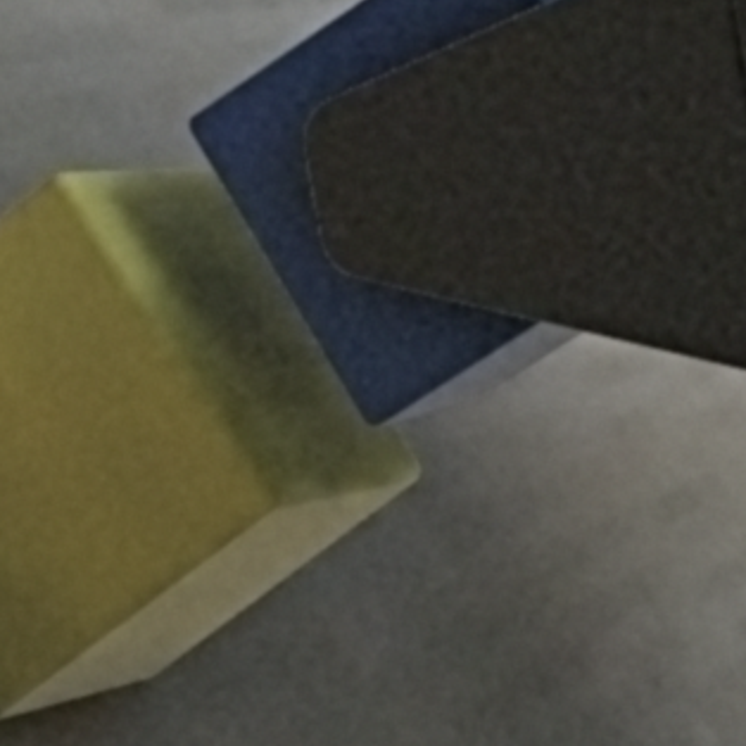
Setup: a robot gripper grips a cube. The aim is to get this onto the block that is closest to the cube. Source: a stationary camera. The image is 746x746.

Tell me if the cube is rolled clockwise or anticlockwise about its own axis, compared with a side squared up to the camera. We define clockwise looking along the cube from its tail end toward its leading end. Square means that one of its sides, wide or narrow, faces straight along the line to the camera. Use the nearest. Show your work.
Across its leading end, its midline runs from [248, 114] to [429, 413]
Square to the camera, that would run from [241, 116] to [435, 410]
So it's rolled about 7° clockwise
Answer: clockwise
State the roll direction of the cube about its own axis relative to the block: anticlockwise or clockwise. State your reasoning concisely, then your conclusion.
Across its leading end, its midline runs from [248, 114] to [429, 413]
Matched to the block, that would run from [252, 113] to [425, 414]
So it's rolled about 3° anticlockwise
Answer: anticlockwise
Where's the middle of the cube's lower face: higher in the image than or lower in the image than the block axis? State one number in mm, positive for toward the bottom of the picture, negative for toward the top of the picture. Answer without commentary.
+0.4
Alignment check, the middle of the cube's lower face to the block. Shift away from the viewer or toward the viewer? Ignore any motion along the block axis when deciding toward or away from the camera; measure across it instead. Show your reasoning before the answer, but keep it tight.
Leading end at [338, 263], block at [250, 323]
Gap along the axis ≈ 7.6 mm
Pushed straight on, it lands at [256, 326]
Its miss has a component of 3.7 px away from the viewer
Scale that way ≈ 5.1 px/mm
Offset = 3.7 / 5.1 = 0.7 mm
Answer: toward
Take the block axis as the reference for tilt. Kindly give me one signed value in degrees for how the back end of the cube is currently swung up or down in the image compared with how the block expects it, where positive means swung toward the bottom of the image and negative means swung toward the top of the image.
+4°
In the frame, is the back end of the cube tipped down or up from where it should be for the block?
down
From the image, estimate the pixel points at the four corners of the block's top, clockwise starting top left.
[56, 164], [224, 160], [431, 473], [278, 504]
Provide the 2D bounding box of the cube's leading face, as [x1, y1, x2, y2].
[179, 107, 487, 433]
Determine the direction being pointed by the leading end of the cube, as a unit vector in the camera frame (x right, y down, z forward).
[-0.79, 0.53, 0.32]
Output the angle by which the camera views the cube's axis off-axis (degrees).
71°
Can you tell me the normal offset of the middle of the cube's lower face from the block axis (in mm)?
0.8 mm
